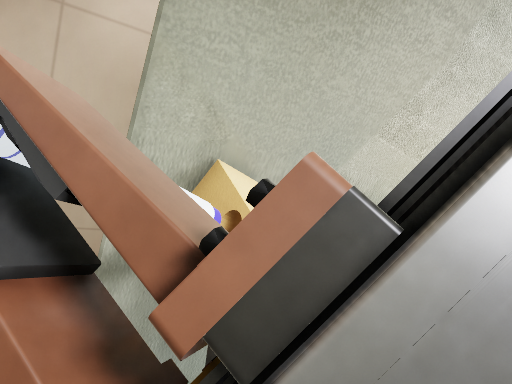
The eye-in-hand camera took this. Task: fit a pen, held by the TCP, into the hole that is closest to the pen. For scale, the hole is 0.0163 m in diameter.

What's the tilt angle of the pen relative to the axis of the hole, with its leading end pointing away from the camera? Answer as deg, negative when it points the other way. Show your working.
Leading end at [210, 220]
10 mm back along its center line: [198, 214]
If it were straight, that would be at [192, 212]
The difference has a component of 5.2 px towards the camera
At about 1.28 px/mm, that's 5.2 / 1.28 = 4.1 mm
Its tail end leans asin(4.1 / 10) = 24° that way, so its leading end points away from the camera
Final answer: +24

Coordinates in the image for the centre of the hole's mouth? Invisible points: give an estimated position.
[229, 227]

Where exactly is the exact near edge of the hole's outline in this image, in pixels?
[239, 231]

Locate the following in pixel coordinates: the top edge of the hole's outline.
[236, 210]

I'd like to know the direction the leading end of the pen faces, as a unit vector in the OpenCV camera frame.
[0.36, 0.29, 0.88]

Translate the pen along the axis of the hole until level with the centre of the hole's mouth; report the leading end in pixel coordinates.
[226, 226]
